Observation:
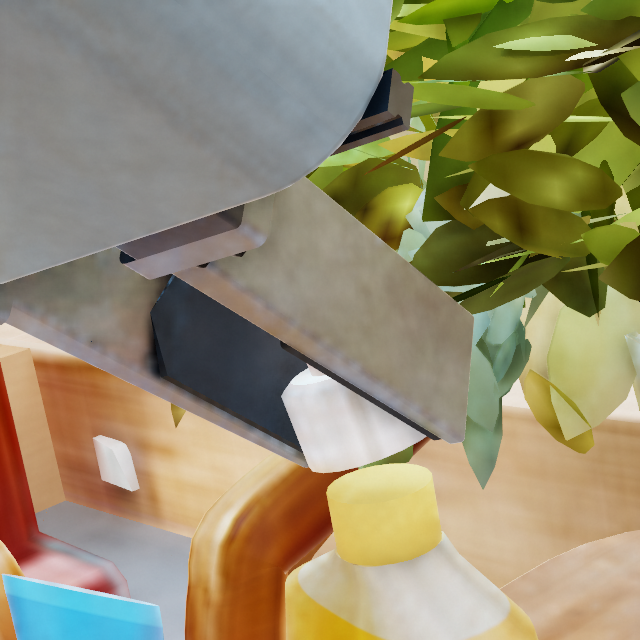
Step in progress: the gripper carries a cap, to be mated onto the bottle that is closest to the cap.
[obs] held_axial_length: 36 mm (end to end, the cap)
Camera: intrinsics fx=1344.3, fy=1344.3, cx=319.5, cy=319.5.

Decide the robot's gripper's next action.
Tilt the cap's top 11° to the right and 4° toward the viewer, pivoting on its leading end. Shift the cap 0.8 mm to the left and 16.5 mm away from the viewer. Then guide it straight on.
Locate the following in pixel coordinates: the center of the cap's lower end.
(375, 442)
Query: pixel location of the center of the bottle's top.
(379, 483)
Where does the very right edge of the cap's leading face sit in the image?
(442, 417)
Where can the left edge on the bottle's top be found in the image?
(326, 492)
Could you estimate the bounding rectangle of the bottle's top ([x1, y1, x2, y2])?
[327, 463, 431, 504]
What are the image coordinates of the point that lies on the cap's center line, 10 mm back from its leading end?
(359, 400)
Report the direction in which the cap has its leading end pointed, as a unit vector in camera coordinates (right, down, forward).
[0.36, 0.92, 0.15]
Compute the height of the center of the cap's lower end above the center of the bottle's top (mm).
15.6
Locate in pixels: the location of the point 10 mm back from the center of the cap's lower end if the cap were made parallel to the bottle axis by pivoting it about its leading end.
(367, 398)
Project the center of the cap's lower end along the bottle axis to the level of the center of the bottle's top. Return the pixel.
(387, 507)
